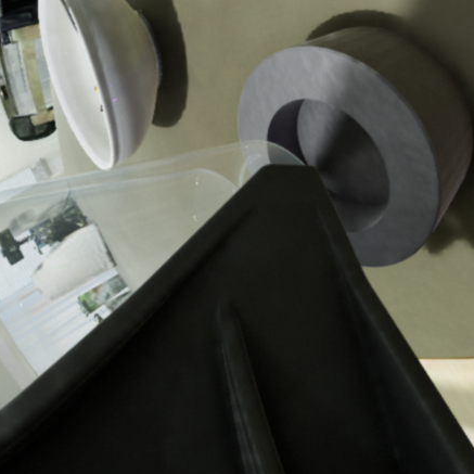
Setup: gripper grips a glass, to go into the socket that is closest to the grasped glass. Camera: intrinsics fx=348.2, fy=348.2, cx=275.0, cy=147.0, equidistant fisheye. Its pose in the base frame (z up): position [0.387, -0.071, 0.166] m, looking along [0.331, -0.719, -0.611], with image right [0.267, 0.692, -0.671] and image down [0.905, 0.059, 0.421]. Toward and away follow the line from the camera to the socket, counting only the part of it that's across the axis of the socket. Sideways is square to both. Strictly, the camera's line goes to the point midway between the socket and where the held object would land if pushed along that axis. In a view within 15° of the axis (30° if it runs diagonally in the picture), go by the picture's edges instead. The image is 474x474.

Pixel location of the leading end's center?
[281, 217]
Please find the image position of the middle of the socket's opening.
[321, 170]
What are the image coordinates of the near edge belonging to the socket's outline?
[366, 132]
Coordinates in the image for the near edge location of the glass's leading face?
[325, 184]
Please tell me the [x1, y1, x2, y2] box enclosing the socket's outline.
[266, 98, 389, 232]
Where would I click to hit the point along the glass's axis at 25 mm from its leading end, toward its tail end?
[212, 257]
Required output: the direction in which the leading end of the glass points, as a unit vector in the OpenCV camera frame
[0.74, -0.33, 0.59]
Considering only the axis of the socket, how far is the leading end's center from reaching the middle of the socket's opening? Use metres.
0.0325 m
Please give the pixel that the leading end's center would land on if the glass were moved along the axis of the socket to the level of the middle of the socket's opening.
[341, 167]
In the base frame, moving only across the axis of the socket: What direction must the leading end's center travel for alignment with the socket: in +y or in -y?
-y
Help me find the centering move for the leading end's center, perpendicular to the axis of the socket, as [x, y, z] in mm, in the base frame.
[2.4, -9.8, 0.0]
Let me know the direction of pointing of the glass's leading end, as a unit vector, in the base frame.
[0.10, 0.07, -0.99]
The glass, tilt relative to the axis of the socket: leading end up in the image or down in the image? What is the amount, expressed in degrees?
7° down
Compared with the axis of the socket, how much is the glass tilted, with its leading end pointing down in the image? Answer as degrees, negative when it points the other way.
7
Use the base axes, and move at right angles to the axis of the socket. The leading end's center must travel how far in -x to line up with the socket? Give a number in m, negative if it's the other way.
-0.0024
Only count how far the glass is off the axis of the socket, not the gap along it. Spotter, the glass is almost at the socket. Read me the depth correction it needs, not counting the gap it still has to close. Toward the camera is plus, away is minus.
-9.3 mm
